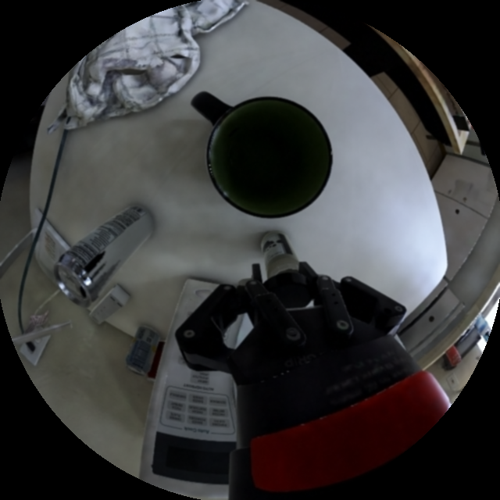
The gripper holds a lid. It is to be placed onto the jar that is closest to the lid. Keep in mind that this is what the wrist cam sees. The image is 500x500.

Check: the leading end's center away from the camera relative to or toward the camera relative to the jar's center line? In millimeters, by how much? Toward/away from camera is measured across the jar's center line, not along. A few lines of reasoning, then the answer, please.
Leading end at (284, 290), jar at (287, 282)
Gap along the axis ≈ 32.1 mm
Pushed straight on, it lands at (278, 268)
Its miss has a component of 15.7 px toward the camera
Scale that way ≈ 0.73 px/mm
Offset = 15.7 / 0.73 = 21.5 mm
Answer: 21.5 mm toward

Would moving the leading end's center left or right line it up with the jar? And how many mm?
5.1 mm right

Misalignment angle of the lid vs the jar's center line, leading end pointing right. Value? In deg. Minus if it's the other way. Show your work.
Leading end at (284, 290)
10 mm back along its center line: (286, 299)
If it were straight, that would be at (287, 298)
The difference has a component of 0.6 px left
At about 1.22 px/mm, that's 0.6 / 1.22 = 0.5 mm
Its back end leans asin(0.5 / 10) = 3° that way, so its leading end points right
Answer: 3

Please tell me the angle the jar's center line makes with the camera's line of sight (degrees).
43

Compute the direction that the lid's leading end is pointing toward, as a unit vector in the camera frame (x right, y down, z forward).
[-0.03, -0.61, 0.79]

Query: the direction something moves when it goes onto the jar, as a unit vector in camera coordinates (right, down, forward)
[-0.04, -0.51, 0.86]
